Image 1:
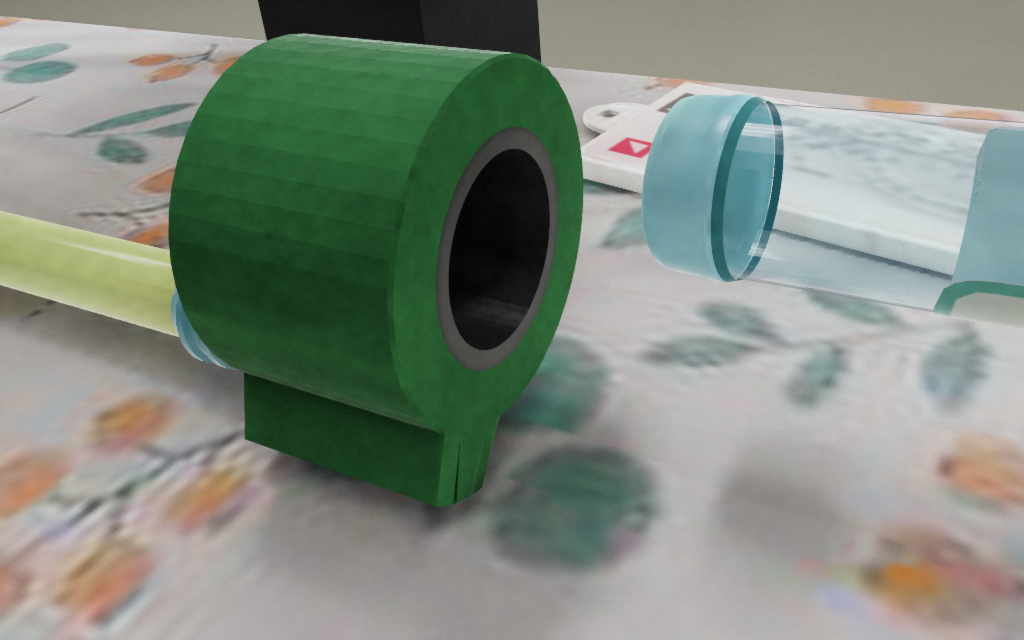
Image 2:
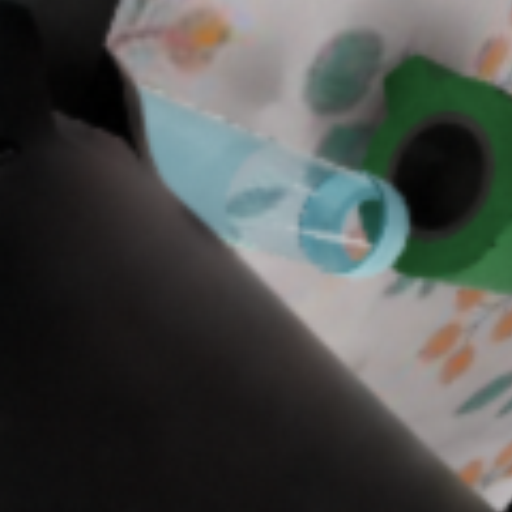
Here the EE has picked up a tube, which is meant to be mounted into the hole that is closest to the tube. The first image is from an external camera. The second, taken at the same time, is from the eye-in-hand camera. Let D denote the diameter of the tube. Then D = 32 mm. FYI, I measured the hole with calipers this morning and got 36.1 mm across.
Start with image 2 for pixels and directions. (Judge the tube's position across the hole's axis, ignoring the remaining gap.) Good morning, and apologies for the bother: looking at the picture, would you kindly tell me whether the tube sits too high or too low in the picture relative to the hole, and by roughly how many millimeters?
Too low, by 22.7 mm

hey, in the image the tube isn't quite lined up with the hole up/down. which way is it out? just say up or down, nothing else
down

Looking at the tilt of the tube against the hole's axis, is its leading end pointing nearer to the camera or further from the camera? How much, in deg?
further, 3 degrees

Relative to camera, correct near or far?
Far

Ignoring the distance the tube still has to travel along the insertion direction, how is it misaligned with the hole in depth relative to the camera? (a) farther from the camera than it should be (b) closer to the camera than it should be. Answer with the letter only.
b

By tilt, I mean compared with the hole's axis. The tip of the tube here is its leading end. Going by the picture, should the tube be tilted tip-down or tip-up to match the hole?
tip-up

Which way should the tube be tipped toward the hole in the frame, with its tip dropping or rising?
rising

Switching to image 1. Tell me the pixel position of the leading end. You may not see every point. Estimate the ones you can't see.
(674, 182)

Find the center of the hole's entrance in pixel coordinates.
(503, 251)

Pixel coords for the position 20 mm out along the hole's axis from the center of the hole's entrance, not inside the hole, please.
(606, 271)

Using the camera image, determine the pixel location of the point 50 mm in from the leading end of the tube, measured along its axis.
(981, 220)

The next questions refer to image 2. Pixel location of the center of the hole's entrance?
(437, 175)

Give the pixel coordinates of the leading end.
(368, 230)

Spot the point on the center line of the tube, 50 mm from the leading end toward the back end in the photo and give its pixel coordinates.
(258, 194)

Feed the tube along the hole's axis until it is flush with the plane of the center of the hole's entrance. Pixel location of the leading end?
(416, 242)

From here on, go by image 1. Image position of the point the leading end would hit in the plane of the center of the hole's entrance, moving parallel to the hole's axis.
(555, 164)
